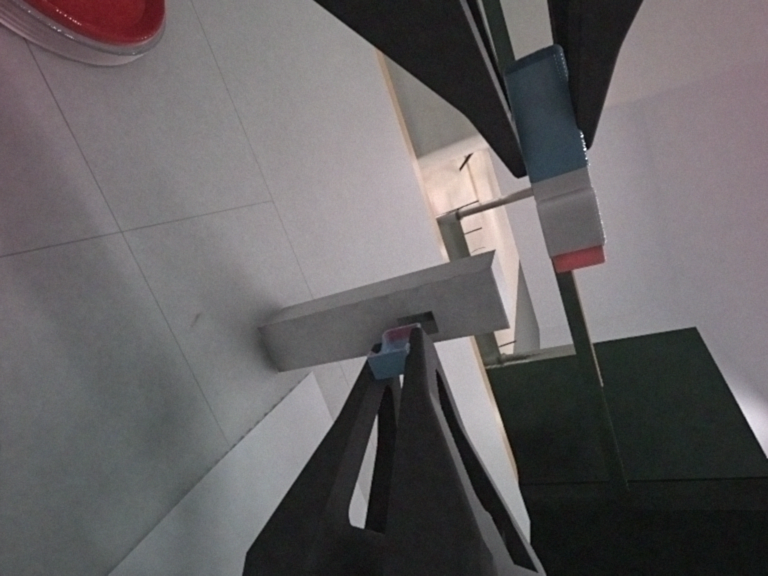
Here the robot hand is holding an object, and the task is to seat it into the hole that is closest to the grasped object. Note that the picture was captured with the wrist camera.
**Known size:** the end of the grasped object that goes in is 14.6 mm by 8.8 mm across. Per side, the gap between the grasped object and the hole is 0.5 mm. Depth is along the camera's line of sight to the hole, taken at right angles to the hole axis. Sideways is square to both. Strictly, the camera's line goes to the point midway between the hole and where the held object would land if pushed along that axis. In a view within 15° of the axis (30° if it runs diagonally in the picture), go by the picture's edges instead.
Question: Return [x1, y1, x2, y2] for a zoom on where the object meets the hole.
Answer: [360, 270, 470, 380]
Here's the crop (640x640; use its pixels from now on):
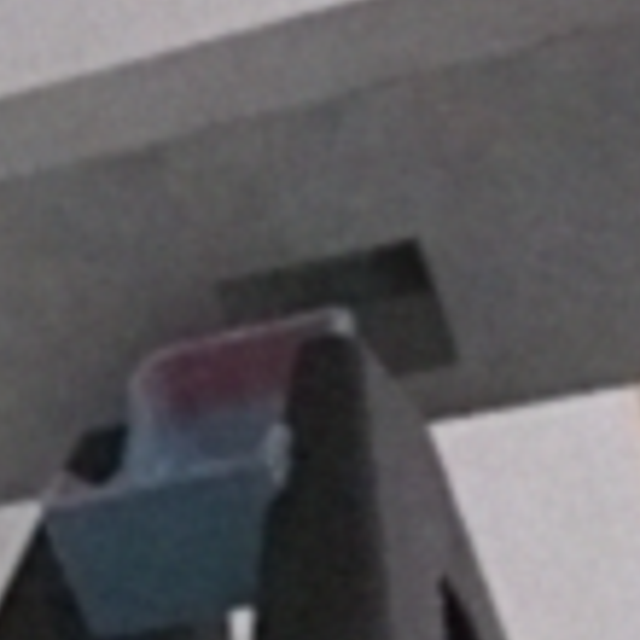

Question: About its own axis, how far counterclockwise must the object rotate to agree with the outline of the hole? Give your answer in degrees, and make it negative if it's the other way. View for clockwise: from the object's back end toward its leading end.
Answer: 0

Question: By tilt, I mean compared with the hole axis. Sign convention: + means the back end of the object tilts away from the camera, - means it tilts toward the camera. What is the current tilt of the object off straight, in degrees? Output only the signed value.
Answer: -4

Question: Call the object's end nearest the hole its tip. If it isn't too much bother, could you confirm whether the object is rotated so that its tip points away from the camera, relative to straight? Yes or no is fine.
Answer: Yes

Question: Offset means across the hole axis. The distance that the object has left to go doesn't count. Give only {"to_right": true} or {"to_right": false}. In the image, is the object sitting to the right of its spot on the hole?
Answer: {"to_right": false}

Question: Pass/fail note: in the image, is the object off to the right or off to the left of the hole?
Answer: Off to the left

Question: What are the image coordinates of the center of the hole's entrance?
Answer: [335, 323]

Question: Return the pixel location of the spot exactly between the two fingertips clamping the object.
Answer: [253, 426]

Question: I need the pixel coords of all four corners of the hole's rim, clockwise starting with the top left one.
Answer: [210, 283], [417, 236], [464, 364], [257, 405]

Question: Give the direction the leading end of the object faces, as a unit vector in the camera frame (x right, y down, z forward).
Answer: [0.28, -0.30, 0.91]

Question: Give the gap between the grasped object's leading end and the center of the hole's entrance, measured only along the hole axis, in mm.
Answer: 11

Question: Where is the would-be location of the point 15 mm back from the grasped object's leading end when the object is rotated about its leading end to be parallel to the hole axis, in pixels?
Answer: [202, 505]

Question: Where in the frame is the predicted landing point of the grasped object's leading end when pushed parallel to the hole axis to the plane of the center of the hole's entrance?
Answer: [313, 311]
